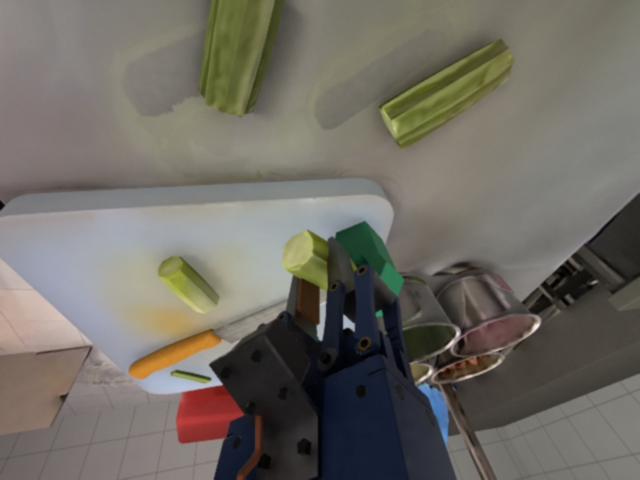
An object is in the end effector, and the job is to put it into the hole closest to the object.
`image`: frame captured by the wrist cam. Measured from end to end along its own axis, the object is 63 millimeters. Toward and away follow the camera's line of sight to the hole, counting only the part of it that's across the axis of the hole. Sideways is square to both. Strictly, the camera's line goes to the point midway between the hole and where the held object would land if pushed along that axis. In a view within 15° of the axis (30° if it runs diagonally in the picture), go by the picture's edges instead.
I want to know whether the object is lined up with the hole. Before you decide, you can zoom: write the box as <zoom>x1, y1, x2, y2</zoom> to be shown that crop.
<zoom>240, 210, 370, 340</zoom>
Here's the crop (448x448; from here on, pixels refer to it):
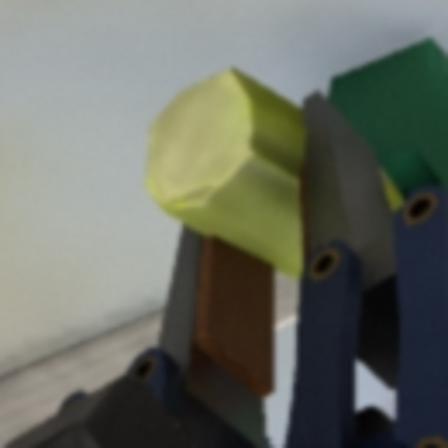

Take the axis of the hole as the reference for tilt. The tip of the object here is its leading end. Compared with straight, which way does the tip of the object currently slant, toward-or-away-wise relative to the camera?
Away from the camera

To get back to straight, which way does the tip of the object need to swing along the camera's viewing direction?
Toward the camera

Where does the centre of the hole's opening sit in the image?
(385, 216)

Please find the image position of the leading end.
(357, 233)

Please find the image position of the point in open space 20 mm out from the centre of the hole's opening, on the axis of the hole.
(340, 181)

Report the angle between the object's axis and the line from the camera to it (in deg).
35.7 deg

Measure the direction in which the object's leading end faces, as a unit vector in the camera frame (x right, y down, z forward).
[0.56, 0.41, 0.72]

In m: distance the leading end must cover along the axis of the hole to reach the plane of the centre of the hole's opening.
0.0045 m

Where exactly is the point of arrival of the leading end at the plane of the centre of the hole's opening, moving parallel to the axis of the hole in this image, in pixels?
(367, 241)

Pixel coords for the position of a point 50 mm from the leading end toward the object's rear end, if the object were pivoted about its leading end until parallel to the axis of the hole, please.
(229, 139)
